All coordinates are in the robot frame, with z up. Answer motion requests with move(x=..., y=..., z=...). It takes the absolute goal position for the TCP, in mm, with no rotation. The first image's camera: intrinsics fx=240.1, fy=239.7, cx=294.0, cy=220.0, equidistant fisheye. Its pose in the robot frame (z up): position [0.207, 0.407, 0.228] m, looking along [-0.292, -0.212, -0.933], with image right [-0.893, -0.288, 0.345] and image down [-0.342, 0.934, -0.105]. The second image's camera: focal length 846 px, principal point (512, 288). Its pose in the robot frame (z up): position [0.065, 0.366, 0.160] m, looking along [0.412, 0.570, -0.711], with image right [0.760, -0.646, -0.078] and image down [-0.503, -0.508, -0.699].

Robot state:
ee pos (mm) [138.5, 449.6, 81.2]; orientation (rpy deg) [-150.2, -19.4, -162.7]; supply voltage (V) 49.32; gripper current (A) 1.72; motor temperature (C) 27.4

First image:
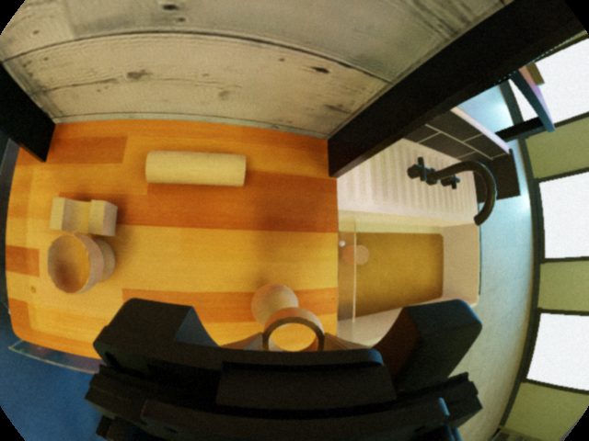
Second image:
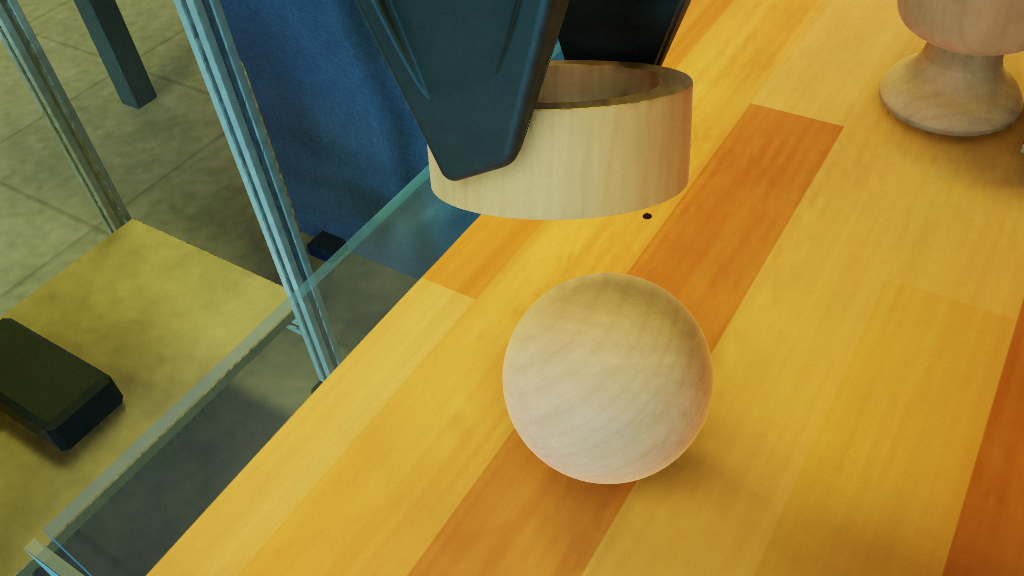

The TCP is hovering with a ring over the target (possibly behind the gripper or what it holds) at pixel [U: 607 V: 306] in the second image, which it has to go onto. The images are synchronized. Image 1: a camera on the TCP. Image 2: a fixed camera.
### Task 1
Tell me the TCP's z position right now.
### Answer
81.2

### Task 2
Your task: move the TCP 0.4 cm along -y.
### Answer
move(x=138.5, y=445.6, z=81.2)
